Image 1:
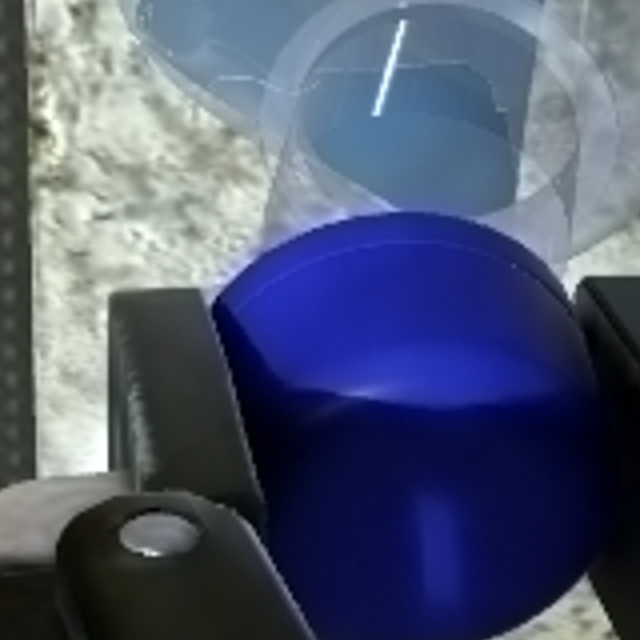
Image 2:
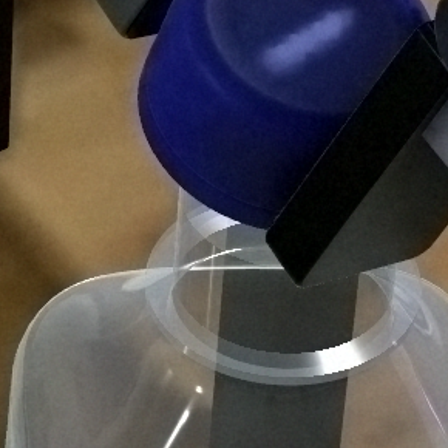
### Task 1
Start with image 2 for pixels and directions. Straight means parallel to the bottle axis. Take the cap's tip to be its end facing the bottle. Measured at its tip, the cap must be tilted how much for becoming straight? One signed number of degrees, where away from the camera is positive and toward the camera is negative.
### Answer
-10°

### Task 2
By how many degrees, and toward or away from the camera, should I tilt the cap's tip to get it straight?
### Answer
10 degrees, toward the camera.

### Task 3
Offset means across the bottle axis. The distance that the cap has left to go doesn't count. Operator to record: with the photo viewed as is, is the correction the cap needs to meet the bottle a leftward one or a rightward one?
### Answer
Rightward

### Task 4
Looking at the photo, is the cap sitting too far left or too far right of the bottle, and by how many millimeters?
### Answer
Too far left, 3.0 mm

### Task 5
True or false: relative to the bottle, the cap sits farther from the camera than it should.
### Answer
False

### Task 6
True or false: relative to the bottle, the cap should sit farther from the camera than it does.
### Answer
True

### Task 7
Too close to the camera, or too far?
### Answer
Too close.

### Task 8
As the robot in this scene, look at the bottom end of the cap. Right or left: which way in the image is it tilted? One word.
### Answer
left

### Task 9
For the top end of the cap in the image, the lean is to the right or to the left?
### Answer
right

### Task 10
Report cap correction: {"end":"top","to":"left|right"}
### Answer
{"end":"top","to":"left"}
